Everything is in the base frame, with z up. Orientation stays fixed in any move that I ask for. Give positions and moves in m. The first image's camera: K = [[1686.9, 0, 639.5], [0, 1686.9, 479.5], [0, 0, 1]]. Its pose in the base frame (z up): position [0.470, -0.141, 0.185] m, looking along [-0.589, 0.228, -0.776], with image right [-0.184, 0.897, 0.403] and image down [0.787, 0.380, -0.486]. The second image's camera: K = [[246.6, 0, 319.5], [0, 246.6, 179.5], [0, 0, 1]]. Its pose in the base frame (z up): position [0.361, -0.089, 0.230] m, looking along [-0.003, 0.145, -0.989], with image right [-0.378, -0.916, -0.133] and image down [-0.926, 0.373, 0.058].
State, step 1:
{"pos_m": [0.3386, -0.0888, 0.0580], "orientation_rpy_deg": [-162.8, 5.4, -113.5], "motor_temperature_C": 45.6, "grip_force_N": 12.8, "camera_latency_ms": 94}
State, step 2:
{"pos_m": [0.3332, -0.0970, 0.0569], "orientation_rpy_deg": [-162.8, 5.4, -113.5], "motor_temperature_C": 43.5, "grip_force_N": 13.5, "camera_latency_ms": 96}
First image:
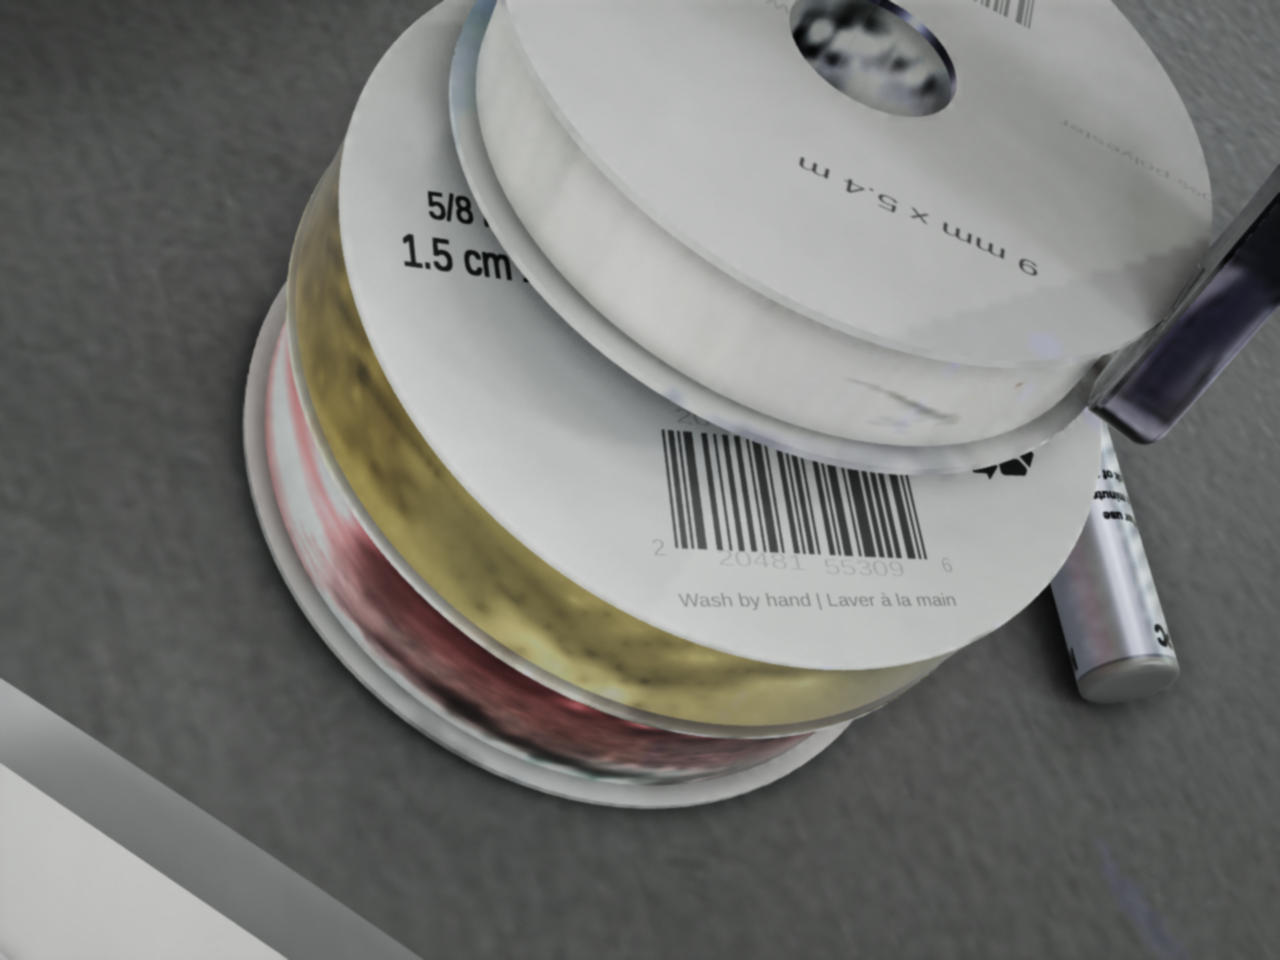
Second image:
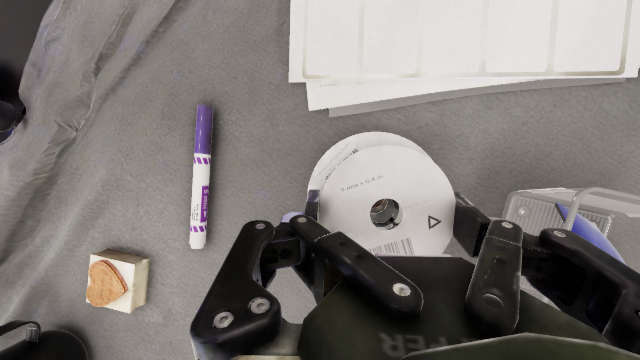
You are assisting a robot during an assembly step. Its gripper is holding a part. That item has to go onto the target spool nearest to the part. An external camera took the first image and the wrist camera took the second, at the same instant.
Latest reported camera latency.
96 ms
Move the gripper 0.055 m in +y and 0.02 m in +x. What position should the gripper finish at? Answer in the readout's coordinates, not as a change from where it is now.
[0.3532, -0.0420, 0.0569]
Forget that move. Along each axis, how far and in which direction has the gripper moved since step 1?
[-0.0054, -0.0082, -0.0011]
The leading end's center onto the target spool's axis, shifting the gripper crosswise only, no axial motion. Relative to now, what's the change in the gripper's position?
[0.0049, 0.0013, 0.0000]
